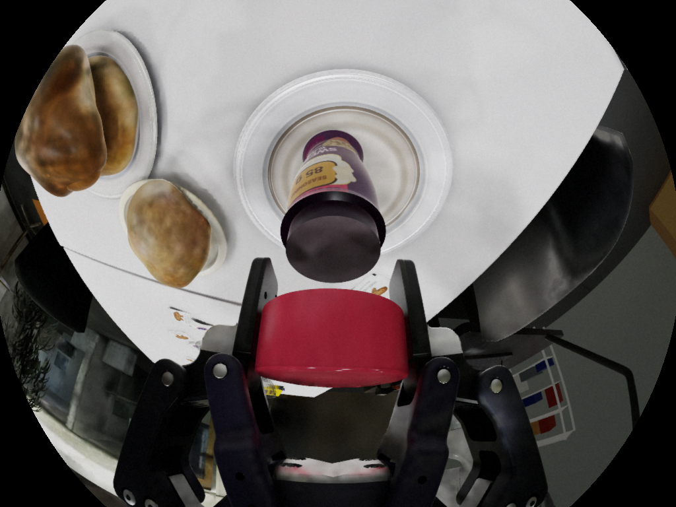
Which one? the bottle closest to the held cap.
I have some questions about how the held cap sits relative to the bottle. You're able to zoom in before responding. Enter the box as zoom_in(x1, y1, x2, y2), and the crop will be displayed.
zoom_in(170, 140, 490, 460)
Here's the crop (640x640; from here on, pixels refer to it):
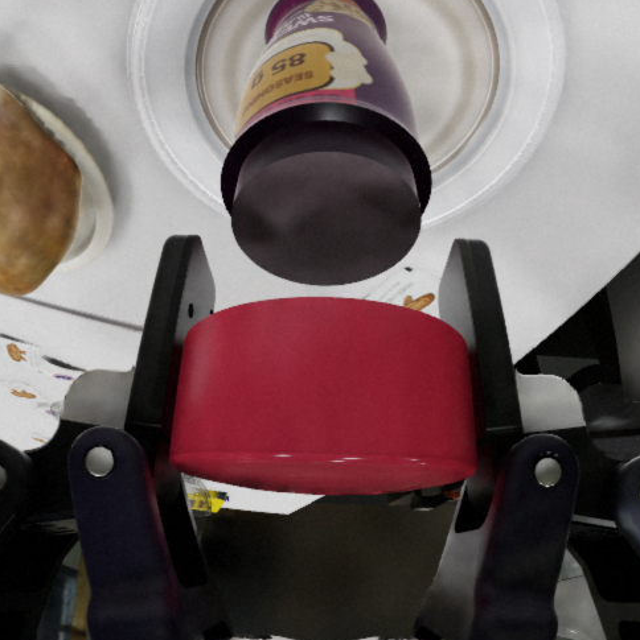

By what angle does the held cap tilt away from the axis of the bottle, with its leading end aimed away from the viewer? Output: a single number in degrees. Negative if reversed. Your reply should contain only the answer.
-7

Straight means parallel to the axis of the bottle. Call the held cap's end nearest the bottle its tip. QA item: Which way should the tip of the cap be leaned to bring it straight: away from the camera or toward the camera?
The tip should be leaned 7° away from the camera.

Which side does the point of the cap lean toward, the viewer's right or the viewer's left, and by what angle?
The viewer's right, 2°

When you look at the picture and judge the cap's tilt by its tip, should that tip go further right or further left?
The tip should go further left.

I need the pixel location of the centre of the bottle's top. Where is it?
x=326, y=228

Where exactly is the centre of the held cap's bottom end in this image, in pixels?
x=325, y=361

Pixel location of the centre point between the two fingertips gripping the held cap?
x=327, y=255

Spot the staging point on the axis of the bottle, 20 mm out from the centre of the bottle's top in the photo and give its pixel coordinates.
x=326, y=303

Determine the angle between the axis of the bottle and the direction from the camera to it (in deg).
46 degrees

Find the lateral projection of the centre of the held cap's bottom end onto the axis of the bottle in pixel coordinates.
x=327, y=361

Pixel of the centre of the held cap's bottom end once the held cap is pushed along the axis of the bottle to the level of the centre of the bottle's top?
x=324, y=228
